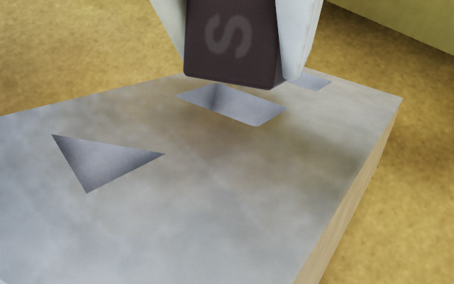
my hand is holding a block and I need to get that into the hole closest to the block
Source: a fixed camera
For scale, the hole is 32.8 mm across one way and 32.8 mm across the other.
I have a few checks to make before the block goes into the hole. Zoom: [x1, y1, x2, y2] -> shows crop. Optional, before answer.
[130, 0, 350, 220]
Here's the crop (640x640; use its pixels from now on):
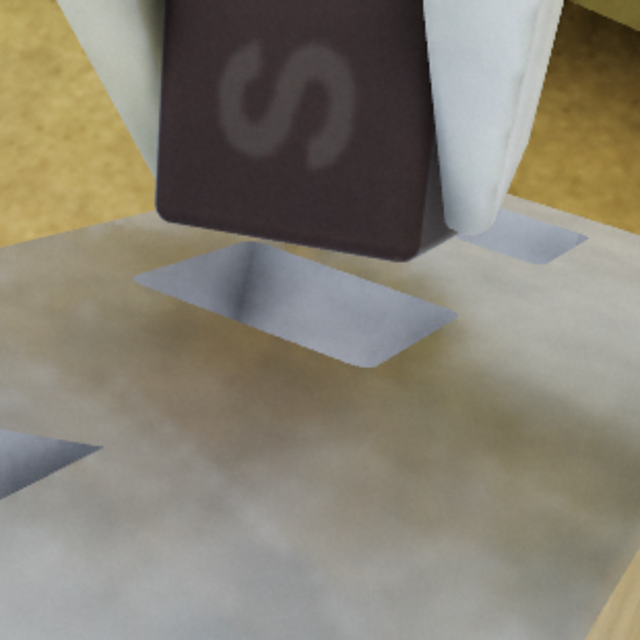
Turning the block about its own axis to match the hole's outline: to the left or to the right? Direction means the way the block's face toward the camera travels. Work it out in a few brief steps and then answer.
Across its leading end, its midline runs from (210, 204) to (453, 244)
Matched to the hole, that would run from (213, 203) to (451, 246)
So it's rolled about 3° to the right
Answer: left
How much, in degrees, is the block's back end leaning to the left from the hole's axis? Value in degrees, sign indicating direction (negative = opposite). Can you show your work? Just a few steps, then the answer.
Leading end at (328, 223)
20 mm back along its center line: (344, 51)
If it were straight, that would be at (367, 56)
The difference has a component of 23.6 px to the left
At about 8.75 px/mm, that's 23.6 / 8.75 = 2.7 mm
Its back end leans asin(2.7 / 20) = 8° that way, so its leading end points to the right
Answer: 8
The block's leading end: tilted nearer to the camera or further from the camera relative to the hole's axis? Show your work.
Leading end at (328, 223)
20 mm back along its center line: (344, 51)
If it were straight, that would be at (367, 56)
The difference has a component of 1.0 px further from the camera
At about 1.07 px/mm, that's 1.0 / 1.07 = 0.9 mm
Its back end leans asin(0.9 / 20) = 3° that way, so its leading end points nearer to the camera
Answer: nearer
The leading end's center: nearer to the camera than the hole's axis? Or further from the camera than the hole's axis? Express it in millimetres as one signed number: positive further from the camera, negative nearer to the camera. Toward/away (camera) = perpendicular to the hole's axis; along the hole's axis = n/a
-5.5
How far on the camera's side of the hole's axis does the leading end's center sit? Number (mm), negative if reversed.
5.5
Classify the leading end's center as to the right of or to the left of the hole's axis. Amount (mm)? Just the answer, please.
1.0 mm right
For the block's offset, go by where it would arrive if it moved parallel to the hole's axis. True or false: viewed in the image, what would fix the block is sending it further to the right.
False
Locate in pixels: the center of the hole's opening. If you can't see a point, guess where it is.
(302, 297)
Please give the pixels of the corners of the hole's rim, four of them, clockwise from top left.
(125, 278), (251, 239), (463, 314), (368, 370)
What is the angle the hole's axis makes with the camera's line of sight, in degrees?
73
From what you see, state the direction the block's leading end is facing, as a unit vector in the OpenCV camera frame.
[-0.08, 0.94, 0.33]
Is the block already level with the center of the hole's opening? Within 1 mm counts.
no
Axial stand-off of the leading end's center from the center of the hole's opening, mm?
11.4 mm
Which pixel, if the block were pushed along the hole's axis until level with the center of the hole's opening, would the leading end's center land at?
(307, 312)
